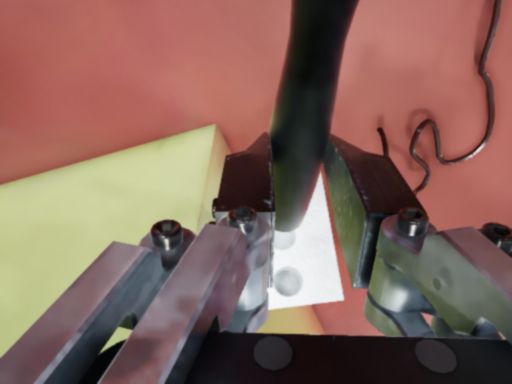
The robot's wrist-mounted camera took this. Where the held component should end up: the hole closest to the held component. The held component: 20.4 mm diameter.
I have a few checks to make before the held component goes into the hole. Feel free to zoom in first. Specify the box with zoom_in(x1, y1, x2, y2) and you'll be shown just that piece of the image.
zoom_in(160, 90, 370, 300)
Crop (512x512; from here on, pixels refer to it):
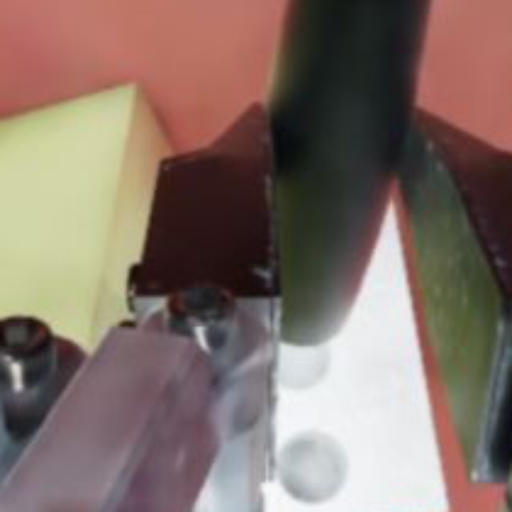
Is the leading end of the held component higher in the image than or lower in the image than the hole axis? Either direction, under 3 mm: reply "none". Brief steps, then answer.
Leading end at (302, 300), hole at (296, 355)
Gap along the axis ≈ 106.9 mm
Pushed straight in, it lands at (292, 381)
Its miss has a component of 26.1 px toward the bottom of the picture
Scale that way ≈ 3.24 px/mm
Offset = 26.1 / 3.24 = 8.1 mm
Answer: lower
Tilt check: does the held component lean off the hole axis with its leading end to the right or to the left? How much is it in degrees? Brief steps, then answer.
Leading end at (302, 300)
50 mm back along its center line: (324, 178)
If it were straight, that would be at (311, 221)
The difference has a component of 13.9 px to the right
At about 6.85 px/mm, that's 13.9 / 6.85 = 2.0 mm
Its rear end leans asin(2.0 / 50) = 2° that way, so its leading end points to the left
Answer: left, 2 deg
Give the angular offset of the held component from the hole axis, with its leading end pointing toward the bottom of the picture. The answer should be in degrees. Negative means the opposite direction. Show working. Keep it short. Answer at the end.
Leading end at (302, 300)
50 mm back along its center line: (324, 178)
If it were straight, that would be at (311, 221)
The difference has a component of 44.4 px toward the top of the picture
At about 6.45 px/mm, that's 44.4 / 6.45 = 6.9 mm
Its rear end leans asin(6.9 / 50) = 8° that way, so its leading end points toward the bottom of the picture
Answer: 8
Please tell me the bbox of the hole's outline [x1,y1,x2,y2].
[261, 320, 331, 390]
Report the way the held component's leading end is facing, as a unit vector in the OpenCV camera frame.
[0.00, 0.41, 0.91]
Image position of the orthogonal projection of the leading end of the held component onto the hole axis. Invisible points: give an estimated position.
(307, 261)
